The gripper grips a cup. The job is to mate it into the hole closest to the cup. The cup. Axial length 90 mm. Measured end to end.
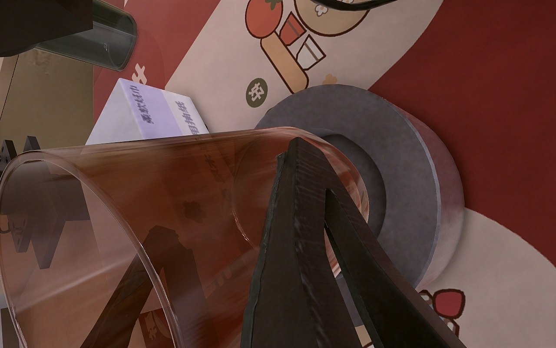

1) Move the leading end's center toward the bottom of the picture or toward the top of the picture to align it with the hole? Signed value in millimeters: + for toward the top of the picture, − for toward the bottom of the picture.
0.3
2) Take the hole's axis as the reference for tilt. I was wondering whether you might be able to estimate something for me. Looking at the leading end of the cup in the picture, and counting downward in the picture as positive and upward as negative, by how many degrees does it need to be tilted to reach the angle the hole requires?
+14°
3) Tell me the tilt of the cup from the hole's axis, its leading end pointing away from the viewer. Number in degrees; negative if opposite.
5
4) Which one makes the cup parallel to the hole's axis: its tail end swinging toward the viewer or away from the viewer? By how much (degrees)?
5° away
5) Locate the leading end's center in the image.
(293, 203)
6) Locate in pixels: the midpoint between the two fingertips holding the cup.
(222, 200)
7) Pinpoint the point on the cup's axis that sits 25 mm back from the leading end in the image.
(259, 222)
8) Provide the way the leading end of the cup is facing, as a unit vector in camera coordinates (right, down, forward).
[0.54, -0.19, 0.82]
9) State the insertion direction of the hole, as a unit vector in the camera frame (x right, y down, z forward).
[0.63, 0.06, 0.77]
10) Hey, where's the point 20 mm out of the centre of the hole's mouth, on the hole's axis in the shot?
(284, 203)
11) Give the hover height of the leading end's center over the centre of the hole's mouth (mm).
12.9
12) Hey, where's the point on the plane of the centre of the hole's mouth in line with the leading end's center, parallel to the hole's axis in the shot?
(310, 203)
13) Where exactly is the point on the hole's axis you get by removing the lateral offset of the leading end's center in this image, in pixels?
(295, 203)
